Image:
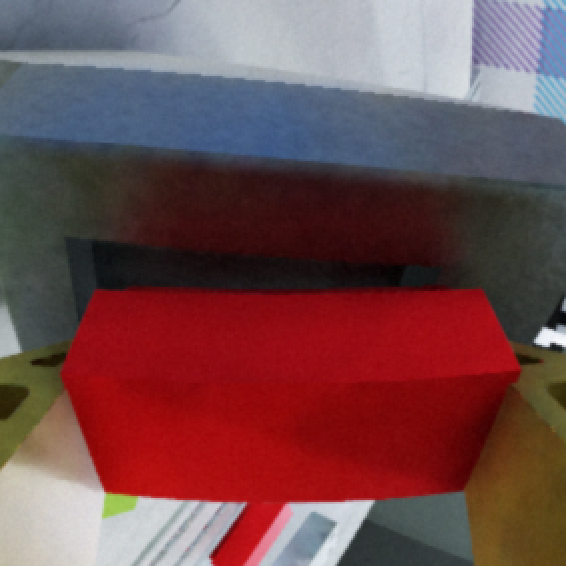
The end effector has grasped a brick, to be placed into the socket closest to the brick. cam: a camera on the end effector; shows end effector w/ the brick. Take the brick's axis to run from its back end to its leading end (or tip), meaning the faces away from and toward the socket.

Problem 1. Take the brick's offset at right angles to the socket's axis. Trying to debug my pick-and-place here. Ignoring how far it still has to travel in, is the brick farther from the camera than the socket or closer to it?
Farther
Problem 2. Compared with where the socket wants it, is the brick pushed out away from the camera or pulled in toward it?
Pushed out
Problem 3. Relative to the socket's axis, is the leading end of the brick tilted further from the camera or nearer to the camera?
Further
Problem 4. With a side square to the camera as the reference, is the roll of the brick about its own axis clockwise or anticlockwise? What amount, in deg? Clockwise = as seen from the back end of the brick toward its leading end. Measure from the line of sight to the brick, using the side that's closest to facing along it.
3° clockwise
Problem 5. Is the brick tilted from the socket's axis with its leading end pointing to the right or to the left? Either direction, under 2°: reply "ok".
ok
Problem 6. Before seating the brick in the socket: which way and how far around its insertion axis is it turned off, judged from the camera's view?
counterclockwise 7°
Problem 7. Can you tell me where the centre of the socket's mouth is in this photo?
(248, 319)
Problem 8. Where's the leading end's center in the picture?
(287, 345)
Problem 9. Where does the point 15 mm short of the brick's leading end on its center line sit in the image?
(289, 407)
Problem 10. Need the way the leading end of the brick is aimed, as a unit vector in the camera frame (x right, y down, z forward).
[0.03, -0.42, 0.91]
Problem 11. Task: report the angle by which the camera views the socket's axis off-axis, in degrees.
50
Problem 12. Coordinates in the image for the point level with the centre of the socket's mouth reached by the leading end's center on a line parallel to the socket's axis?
(287, 328)
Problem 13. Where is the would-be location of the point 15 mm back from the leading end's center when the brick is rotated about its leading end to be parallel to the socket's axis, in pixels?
(290, 415)
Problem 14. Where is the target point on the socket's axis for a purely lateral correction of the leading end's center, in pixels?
(247, 336)
